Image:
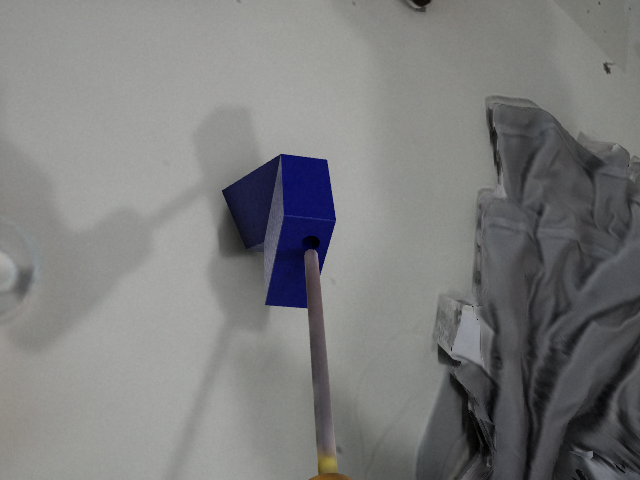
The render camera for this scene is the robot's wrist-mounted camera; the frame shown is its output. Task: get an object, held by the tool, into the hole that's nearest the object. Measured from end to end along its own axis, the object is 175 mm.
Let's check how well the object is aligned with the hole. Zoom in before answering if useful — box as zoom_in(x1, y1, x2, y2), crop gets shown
zoom_in(240, 210, 360, 330)
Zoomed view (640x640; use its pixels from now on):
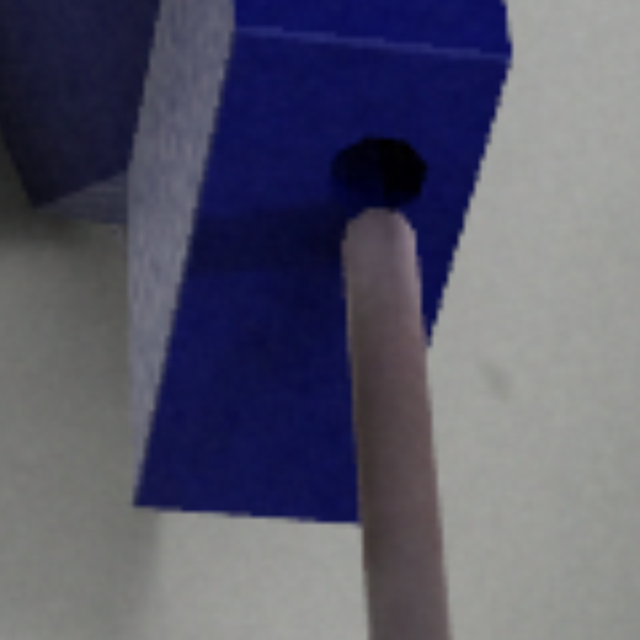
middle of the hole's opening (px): (377, 176)
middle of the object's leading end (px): (378, 237)
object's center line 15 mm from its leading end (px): (388, 389)
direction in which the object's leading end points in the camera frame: [-0.05, -0.59, 0.80]
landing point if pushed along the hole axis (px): (376, 212)
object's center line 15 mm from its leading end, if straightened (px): (394, 407)

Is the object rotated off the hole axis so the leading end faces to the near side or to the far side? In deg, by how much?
far side, 6 degrees

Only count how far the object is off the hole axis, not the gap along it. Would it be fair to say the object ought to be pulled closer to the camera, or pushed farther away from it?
pulled

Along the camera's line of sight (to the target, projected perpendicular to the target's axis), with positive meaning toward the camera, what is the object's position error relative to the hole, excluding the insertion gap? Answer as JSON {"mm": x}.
{"mm": -3.2}
